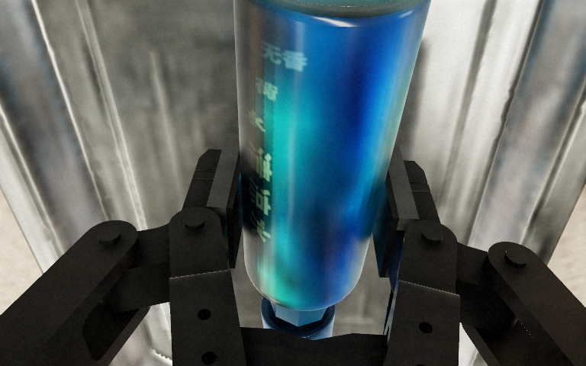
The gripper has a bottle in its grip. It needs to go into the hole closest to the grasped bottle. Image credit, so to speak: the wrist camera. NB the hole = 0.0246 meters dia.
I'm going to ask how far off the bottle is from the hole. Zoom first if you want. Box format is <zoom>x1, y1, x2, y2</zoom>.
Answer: <zoom>120, 66, 420, 366</zoom>
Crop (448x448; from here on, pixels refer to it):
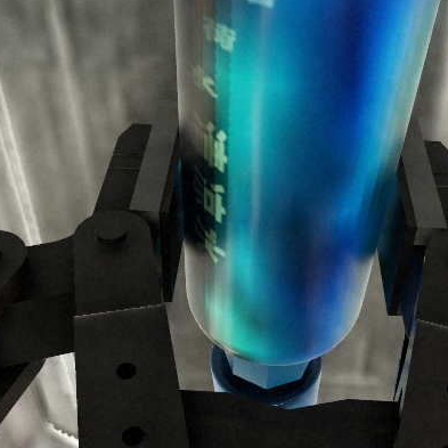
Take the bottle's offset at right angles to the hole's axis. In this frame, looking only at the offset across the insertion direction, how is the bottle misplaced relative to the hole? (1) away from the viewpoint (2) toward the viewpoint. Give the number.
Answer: 2
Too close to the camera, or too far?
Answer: Too close.
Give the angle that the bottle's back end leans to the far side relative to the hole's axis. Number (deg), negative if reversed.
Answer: -6.9
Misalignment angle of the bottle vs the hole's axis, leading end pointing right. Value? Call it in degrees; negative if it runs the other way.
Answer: -3.2
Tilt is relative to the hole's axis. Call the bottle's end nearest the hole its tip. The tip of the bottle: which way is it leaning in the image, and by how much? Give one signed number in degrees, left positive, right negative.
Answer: 3.2°
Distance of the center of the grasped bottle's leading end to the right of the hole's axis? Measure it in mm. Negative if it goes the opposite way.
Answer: 0.5
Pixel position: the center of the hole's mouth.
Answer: [266, 356]
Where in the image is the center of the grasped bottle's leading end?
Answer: [268, 346]
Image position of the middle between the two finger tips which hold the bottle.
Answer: [284, 158]
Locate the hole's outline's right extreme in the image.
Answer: [314, 356]
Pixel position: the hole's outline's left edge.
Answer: [218, 356]
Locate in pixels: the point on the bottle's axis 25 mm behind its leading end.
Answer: [274, 288]
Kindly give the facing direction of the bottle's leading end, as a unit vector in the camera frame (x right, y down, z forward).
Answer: [-0.05, 0.70, 0.72]
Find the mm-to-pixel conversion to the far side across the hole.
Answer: 3.2
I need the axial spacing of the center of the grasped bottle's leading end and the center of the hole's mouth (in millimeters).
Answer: 6.3
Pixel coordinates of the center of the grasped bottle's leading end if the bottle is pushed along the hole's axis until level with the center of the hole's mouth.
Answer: [268, 361]
